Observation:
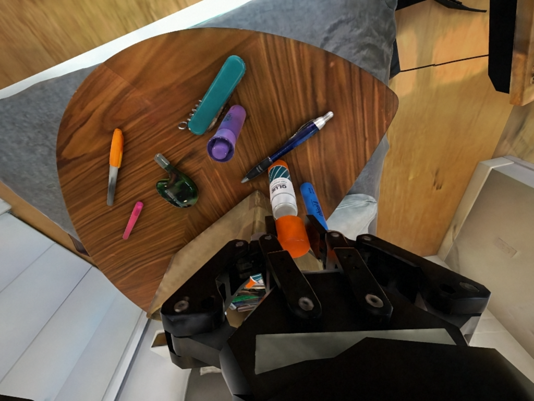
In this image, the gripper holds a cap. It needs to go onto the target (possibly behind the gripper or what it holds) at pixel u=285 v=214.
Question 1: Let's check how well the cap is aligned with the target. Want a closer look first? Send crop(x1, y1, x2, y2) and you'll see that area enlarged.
crop(230, 170, 330, 270)
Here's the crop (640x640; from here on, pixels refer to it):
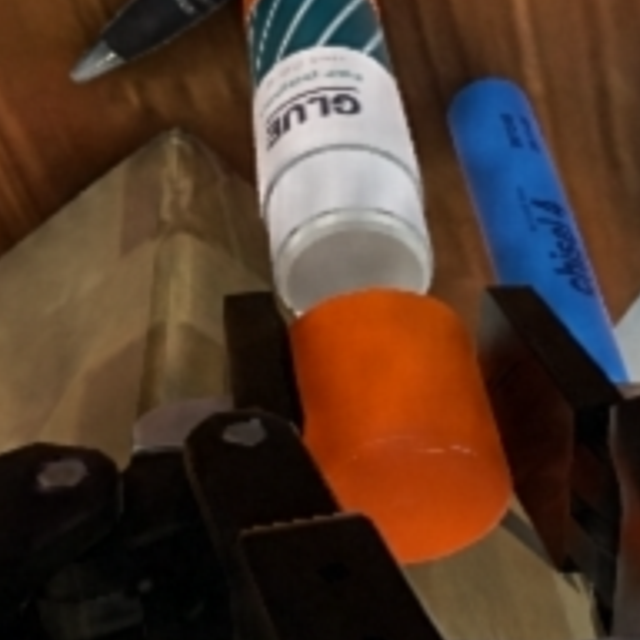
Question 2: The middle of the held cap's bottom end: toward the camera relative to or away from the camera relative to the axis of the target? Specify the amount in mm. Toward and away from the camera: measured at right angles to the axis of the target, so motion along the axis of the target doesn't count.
Toward, 1.5 mm
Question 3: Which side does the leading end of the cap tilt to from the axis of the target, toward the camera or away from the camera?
Toward
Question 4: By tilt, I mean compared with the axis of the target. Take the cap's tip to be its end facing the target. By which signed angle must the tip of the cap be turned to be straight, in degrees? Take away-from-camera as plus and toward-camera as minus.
+6°
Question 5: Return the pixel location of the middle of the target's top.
(356, 282)
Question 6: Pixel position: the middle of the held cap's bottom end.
(371, 355)
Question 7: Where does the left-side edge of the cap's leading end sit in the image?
(273, 371)
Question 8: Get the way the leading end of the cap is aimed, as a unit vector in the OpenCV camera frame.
[-0.06, -0.67, 0.74]
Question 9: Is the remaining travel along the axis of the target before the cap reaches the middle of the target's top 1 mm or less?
No
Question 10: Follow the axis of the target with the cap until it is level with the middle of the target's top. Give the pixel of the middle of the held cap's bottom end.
(358, 274)
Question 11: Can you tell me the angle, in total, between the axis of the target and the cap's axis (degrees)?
6°
